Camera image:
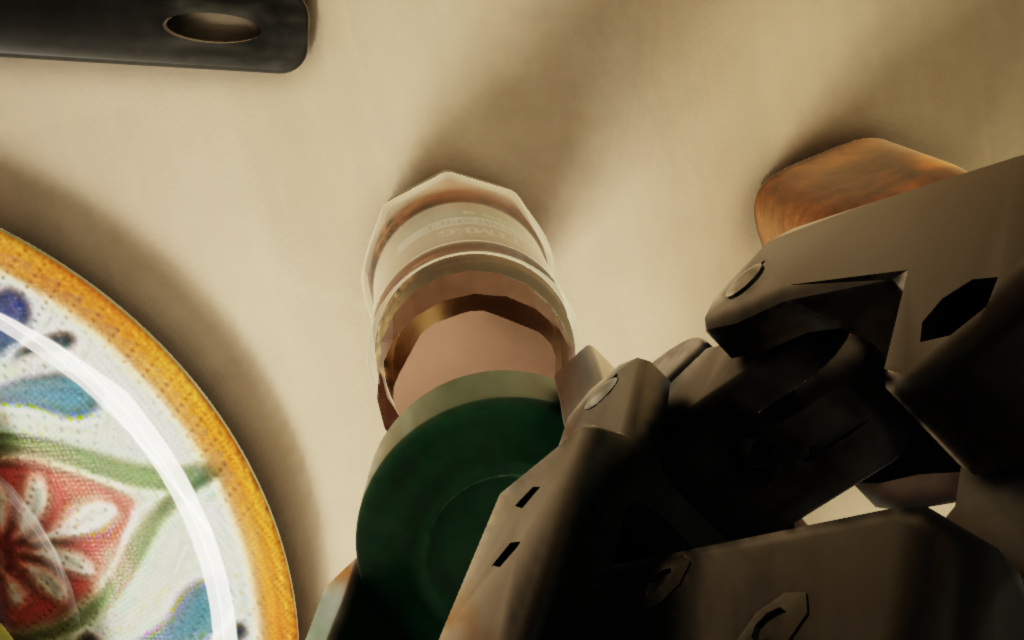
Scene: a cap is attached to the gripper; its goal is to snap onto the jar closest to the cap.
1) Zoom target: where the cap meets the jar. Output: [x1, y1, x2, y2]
[310, 120, 830, 640]
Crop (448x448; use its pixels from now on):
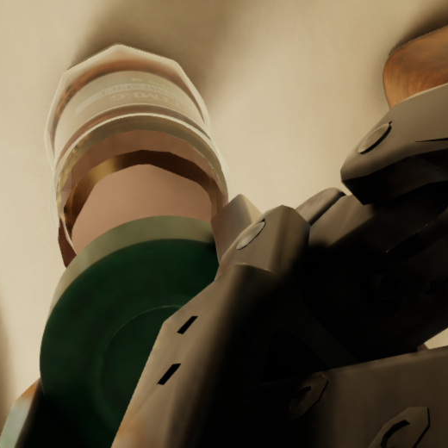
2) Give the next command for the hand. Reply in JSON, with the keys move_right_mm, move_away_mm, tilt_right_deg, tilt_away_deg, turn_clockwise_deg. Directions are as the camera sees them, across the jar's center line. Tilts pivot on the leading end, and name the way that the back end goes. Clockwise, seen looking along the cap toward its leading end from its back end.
{"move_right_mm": -0.6, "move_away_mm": -5.1, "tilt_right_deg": 1, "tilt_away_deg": 2, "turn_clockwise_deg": 0}
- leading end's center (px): (165, 326)
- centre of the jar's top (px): (145, 236)
